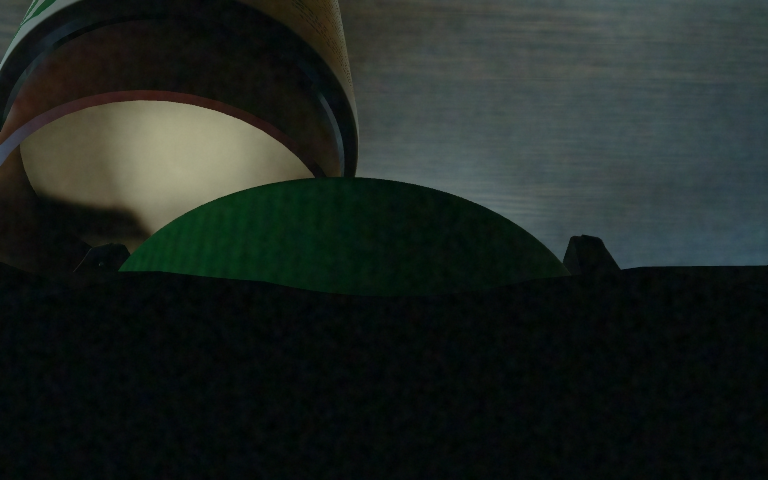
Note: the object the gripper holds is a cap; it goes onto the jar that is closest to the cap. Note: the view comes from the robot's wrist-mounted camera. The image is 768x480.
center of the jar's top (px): (167, 246)
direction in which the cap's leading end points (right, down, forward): [-0.01, -0.65, 0.76]
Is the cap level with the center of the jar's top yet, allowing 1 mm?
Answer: no
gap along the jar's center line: 31 mm
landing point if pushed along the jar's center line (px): (335, 229)
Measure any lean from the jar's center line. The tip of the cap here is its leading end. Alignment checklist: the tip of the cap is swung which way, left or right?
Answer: right
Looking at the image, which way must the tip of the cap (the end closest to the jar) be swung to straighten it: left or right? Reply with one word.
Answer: left
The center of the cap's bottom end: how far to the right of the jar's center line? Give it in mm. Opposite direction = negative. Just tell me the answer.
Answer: 27
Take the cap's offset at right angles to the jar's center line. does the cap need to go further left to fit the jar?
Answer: yes
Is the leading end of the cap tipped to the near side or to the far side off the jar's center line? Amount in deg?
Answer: 0.5° to the far side
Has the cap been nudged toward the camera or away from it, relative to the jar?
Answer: Toward it
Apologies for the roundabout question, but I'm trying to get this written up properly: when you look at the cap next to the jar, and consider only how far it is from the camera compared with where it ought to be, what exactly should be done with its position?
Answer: Move it farther from the camera
